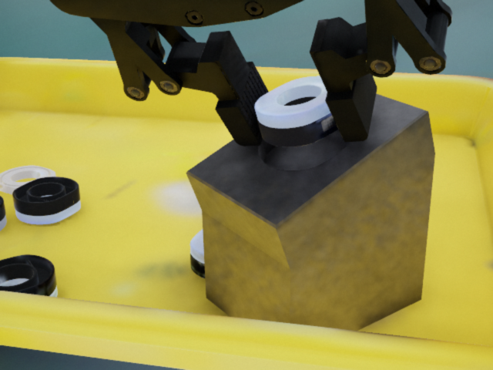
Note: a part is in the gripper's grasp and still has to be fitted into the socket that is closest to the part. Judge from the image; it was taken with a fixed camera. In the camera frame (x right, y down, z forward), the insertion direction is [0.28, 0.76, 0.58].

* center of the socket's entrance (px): [306, 138]
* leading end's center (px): [306, 124]
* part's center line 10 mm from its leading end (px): [298, 94]
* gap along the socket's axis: 4 mm
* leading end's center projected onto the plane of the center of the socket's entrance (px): [308, 134]
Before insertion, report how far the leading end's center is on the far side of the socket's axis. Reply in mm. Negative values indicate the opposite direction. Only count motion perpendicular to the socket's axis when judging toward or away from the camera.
2
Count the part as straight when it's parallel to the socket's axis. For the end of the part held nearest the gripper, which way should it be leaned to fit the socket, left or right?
left
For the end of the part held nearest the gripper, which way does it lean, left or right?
right
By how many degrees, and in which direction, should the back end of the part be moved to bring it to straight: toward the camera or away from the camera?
8°, toward the camera
